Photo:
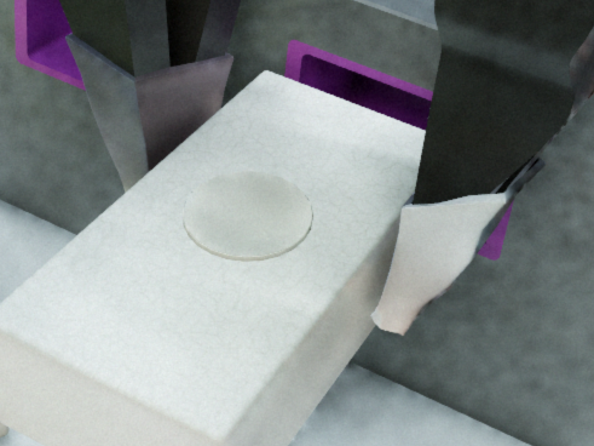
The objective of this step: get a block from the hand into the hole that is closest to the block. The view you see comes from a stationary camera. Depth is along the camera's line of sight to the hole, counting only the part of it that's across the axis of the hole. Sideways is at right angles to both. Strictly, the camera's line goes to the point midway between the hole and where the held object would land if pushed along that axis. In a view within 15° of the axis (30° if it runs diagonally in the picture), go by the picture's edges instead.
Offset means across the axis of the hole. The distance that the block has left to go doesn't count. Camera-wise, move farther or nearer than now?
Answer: Nearer
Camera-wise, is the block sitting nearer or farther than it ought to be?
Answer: farther
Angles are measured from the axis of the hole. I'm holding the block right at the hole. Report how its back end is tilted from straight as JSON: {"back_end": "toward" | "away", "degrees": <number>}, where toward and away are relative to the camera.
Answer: {"back_end": "away", "degrees": 5}
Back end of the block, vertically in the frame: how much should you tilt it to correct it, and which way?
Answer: 3°, up
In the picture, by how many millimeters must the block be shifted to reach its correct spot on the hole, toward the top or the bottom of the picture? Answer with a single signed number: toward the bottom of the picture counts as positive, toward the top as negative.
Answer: +4.9 mm
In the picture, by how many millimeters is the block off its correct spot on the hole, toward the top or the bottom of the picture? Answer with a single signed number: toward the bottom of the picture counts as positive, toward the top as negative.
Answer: -4.9 mm
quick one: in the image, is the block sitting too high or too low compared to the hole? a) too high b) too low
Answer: a
